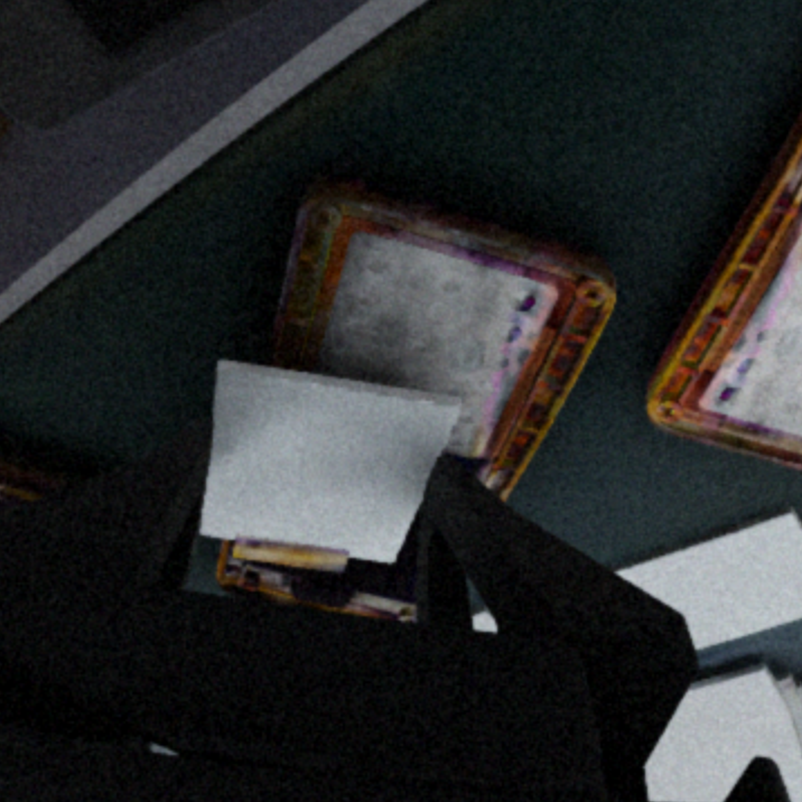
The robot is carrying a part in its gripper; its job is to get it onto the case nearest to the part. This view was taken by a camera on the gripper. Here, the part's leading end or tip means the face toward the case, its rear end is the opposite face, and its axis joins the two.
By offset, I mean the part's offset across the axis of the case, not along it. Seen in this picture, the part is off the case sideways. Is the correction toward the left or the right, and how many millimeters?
Toward the right, 11.5 mm
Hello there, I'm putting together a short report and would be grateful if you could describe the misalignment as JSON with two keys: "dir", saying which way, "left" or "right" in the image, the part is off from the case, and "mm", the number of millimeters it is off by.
{"dir": "left", "mm": 11.5}
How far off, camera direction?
6.8 mm too close to the camera.
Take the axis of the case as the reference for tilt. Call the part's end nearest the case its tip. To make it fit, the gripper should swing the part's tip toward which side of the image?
Right
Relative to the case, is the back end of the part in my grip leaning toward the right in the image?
Yes
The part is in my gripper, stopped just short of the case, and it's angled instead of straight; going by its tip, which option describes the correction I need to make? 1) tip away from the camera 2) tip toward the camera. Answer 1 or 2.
1
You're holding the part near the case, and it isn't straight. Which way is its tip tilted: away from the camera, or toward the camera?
toward
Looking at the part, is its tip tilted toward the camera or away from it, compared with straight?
toward
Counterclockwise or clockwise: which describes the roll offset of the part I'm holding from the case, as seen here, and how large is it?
Counterclockwise, 1.8°.
